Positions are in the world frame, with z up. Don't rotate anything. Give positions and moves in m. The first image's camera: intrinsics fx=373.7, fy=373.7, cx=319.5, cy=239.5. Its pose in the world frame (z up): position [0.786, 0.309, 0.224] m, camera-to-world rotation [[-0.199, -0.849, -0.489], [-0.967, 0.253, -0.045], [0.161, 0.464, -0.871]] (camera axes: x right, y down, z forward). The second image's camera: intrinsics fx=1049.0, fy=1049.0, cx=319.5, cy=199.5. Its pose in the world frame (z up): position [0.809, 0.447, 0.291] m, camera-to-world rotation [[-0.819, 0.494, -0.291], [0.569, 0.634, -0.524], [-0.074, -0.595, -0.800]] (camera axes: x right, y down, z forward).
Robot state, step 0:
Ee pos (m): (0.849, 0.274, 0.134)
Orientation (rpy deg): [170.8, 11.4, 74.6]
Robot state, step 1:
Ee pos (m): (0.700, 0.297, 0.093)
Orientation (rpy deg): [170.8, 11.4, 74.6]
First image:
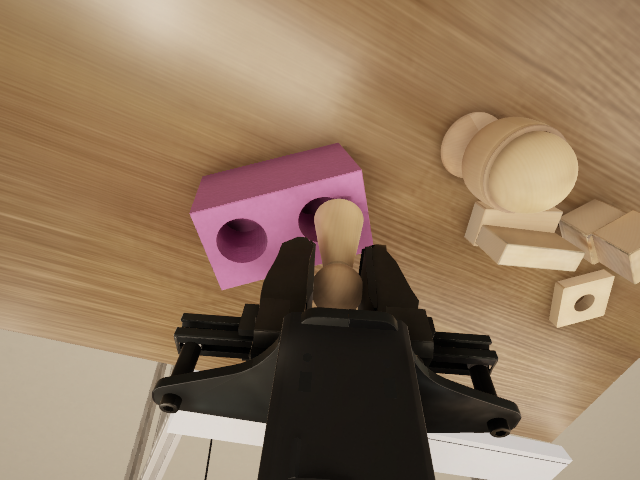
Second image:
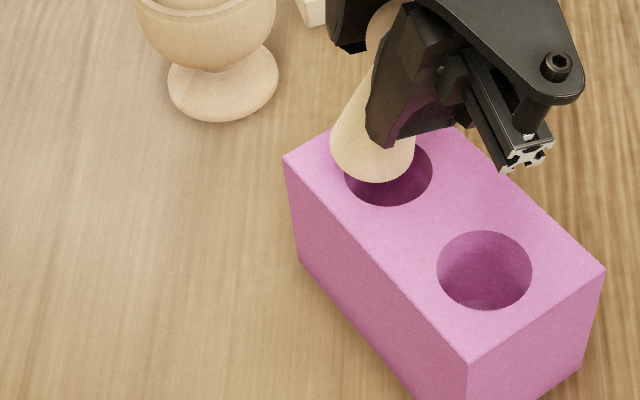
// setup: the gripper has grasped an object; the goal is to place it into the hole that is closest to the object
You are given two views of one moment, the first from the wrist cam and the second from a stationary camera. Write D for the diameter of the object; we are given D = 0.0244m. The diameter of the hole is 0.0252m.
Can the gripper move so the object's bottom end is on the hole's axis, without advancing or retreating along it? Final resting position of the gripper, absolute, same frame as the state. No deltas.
(0.700, 0.304, 0.093)
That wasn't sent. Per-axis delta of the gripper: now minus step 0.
(-0.149, 0.023, -0.041)
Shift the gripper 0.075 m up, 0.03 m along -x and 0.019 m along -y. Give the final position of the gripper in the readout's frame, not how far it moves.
(0.670, 0.278, 0.168)
